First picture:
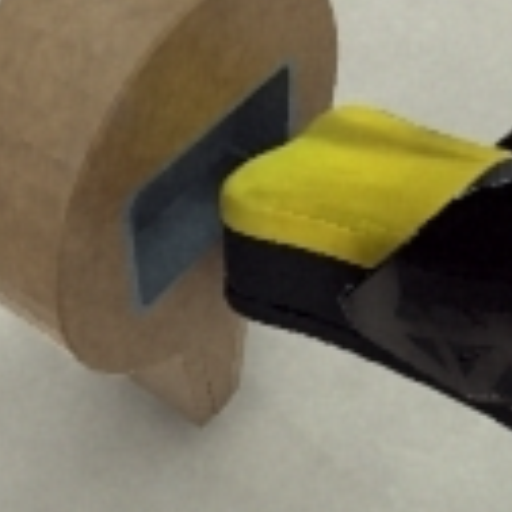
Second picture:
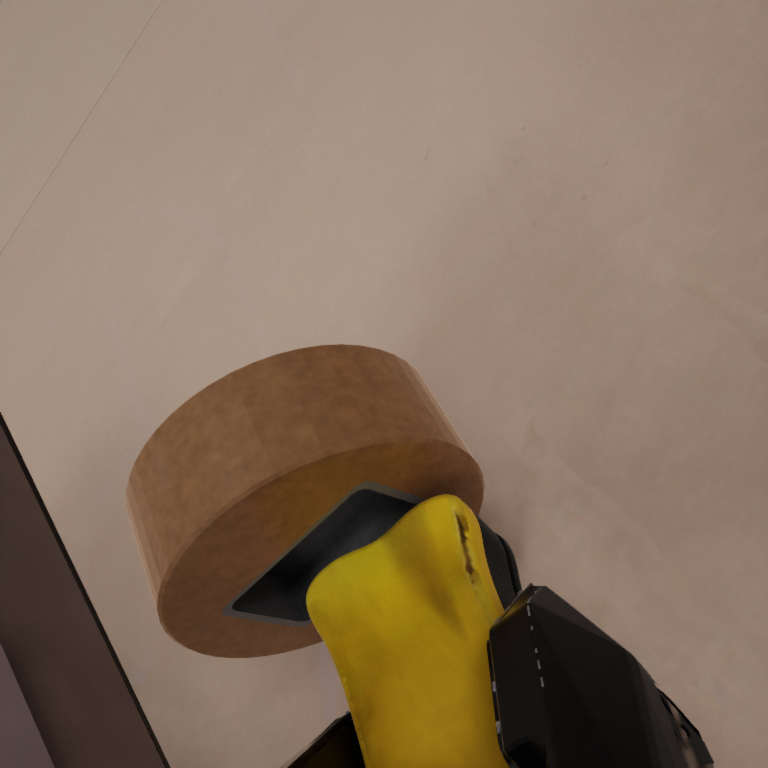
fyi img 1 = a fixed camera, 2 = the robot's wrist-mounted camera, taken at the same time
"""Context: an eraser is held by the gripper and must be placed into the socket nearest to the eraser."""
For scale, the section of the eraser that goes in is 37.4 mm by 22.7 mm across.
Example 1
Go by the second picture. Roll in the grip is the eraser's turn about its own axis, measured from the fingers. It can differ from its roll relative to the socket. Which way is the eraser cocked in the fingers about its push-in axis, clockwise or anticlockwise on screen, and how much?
clockwise, 3°
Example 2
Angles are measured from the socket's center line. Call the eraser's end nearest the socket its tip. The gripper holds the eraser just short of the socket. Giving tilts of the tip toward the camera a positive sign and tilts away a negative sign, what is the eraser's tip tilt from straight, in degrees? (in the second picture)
-10°
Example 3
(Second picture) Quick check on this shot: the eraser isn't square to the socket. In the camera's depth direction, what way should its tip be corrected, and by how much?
Toward the camera, 10°
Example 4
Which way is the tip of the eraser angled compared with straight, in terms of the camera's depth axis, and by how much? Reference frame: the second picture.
Away from the camera, 10°
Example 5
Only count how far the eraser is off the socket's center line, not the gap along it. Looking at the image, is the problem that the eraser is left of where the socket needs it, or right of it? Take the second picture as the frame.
It's right of it.
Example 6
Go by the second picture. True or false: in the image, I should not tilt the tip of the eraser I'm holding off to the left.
False
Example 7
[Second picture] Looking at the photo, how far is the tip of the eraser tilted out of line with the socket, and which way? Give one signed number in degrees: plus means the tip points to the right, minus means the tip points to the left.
5°
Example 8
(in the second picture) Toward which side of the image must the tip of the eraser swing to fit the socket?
Left
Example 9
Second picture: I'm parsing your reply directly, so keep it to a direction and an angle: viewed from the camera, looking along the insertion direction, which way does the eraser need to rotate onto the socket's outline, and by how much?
counterclockwise 11°
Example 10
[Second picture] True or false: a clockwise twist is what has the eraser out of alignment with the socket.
True
